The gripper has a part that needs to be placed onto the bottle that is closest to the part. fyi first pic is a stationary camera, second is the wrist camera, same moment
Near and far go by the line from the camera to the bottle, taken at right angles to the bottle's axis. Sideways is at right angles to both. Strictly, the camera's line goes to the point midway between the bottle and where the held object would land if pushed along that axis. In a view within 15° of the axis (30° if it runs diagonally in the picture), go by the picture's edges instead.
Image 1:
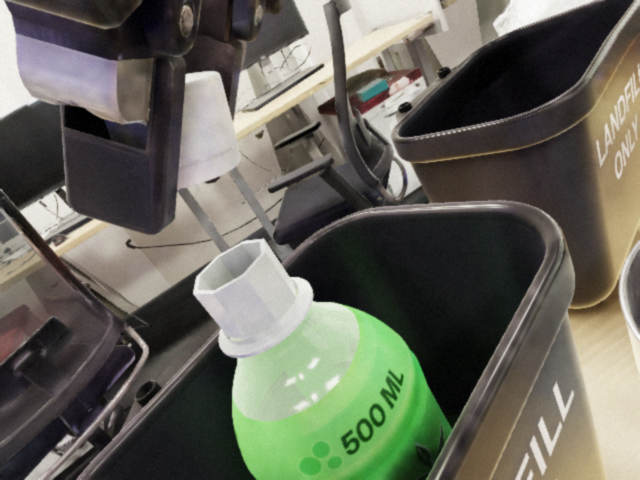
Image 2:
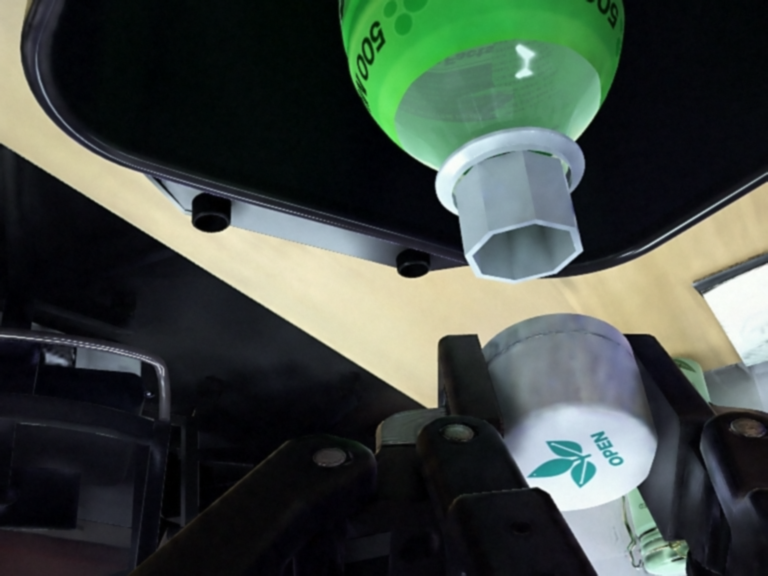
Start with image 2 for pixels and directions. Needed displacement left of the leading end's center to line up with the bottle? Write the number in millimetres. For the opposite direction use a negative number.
0.8
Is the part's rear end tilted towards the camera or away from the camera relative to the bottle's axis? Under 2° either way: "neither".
Towards
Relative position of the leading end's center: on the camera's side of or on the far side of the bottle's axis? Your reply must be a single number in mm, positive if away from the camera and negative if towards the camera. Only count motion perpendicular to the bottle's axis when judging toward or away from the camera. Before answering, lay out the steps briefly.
Image 2: leading end at (551, 370), bottle at (524, 253)
Image 1: leading end at (182, 171), bottle at (229, 265)
Let g be the gap along the axis, d the offset away from image 2's camera, and s the offset to the right in image 2
s ≈ 0.8 mm
In image 2 it looks 22.0 mm out along the axis: 0.86 g + 0.51 d = 22.0
In image 1 it looks 4.3 mm across the axis (right is positive): -0.93 d - 0.38 s = 4.3
Solving: g = 28.5 mm, d = -5.0 mm
So: -5.0
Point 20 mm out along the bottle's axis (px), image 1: (186, 207)
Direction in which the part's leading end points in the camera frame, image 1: [0.15, 0.88, 0.46]
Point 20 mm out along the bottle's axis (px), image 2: (540, 341)
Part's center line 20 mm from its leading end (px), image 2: (569, 458)
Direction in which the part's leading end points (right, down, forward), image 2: [-0.01, -0.66, 0.75]
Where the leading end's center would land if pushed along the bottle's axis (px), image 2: (525, 240)
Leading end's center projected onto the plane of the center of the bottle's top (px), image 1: (244, 258)
